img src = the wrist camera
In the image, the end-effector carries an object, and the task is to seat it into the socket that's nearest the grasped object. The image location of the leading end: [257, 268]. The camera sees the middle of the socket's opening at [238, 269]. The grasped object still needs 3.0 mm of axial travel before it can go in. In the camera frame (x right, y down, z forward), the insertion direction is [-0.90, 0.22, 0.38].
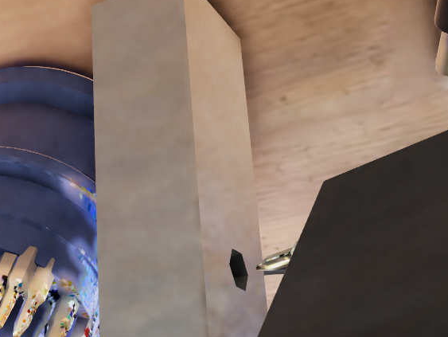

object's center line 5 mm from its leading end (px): [278, 260]
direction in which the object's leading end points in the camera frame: [-0.69, 0.28, 0.66]
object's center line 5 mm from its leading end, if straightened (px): [283, 262]
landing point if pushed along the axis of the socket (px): [241, 271]
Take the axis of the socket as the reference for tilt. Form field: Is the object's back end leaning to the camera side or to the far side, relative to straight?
The back end leans 20° to the camera side.
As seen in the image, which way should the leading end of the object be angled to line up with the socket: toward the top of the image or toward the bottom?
top
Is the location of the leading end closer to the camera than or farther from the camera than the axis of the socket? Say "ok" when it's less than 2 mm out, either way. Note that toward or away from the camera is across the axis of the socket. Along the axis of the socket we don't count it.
ok
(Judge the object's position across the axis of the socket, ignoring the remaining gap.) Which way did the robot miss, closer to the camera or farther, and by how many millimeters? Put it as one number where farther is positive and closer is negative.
+1 mm
